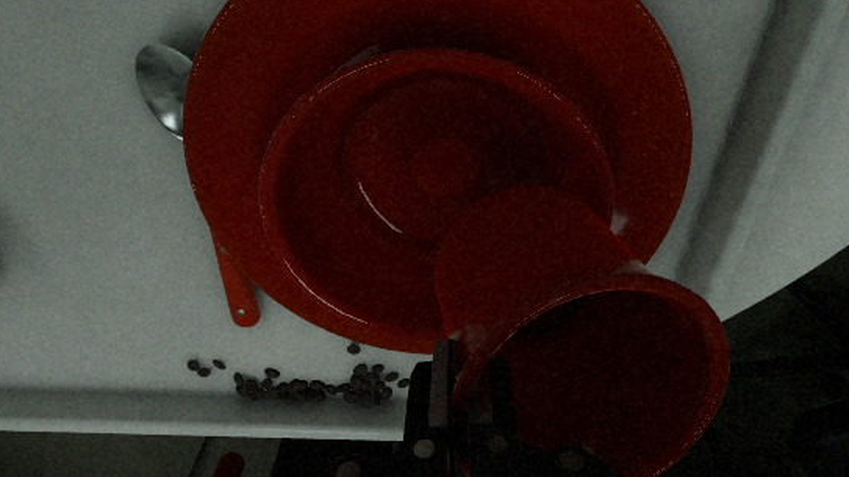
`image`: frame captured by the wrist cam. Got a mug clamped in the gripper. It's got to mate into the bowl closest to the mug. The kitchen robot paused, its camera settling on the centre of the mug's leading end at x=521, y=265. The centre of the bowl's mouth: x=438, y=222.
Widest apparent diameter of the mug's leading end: 176 px
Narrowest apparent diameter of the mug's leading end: 145 px
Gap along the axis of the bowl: 21.6 mm
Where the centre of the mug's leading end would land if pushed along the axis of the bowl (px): x=517, y=235
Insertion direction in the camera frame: [-0.03, -0.52, 0.85]
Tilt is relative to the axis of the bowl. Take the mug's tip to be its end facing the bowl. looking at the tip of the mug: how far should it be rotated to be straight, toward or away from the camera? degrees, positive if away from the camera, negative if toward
-9°
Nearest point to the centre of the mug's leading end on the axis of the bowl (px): x=436, y=251
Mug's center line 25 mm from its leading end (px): x=539, y=298
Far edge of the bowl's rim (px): x=449, y=338
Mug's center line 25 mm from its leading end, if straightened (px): x=527, y=306
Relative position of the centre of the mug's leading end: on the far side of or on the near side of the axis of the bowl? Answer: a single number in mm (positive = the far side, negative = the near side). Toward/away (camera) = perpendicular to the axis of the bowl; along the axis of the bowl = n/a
10.0
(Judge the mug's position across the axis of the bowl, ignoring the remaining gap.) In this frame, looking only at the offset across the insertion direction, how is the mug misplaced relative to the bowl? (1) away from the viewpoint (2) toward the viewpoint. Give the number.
1
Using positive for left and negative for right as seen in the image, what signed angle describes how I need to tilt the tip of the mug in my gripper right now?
-11°
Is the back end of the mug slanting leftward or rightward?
It slants rightward.
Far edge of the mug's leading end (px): x=524, y=336
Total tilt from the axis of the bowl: 14 deg
